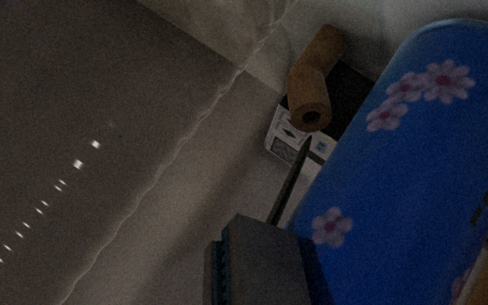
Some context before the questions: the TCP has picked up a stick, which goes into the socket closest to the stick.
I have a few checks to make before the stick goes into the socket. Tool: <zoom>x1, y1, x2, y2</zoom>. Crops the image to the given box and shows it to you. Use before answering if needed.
<zoom>270, 90, 370, 190</zoom>
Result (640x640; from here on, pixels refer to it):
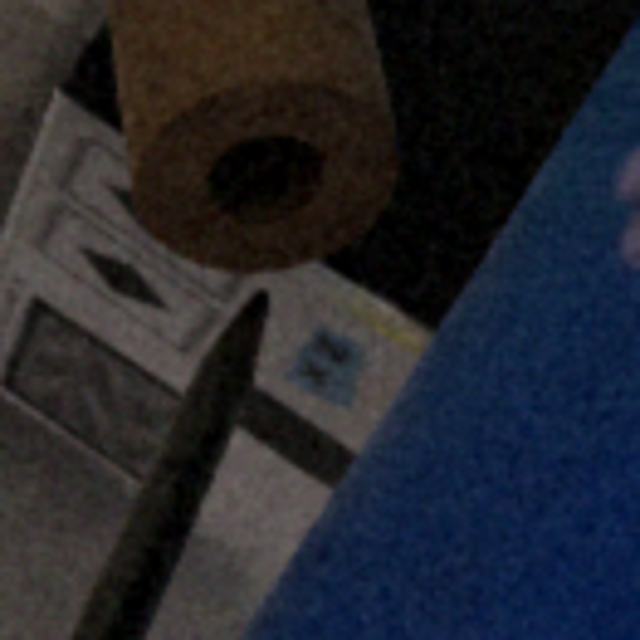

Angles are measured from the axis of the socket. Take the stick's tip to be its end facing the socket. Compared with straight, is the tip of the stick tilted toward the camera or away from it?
The tip is tilted 24° away from the camera.

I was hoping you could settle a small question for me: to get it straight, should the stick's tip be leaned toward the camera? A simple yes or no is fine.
Yes

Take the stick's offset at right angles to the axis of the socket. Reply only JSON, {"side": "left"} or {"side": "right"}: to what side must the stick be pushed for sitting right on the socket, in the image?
{"side": "right"}

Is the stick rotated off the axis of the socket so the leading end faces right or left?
right

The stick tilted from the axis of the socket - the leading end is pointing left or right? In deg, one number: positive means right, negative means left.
14

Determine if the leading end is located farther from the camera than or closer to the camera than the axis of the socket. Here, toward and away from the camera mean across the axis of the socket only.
farther

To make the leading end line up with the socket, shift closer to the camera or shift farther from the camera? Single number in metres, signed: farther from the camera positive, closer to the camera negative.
-0.0055

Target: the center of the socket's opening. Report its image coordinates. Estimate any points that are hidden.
(266, 180)

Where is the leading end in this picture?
(262, 293)

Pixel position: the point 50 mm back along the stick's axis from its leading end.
(121, 607)

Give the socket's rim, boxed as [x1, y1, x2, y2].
[206, 135, 326, 223]

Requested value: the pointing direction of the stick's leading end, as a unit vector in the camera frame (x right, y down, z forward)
[0.32, -0.45, 0.84]

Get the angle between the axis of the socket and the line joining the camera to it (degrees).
44°

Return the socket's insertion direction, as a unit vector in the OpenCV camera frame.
[-0.02, -0.74, 0.67]

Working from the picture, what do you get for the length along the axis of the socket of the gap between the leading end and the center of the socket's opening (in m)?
0.0073 m

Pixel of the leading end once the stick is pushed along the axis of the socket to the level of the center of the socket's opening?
(251, 231)

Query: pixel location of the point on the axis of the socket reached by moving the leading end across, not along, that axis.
(277, 242)
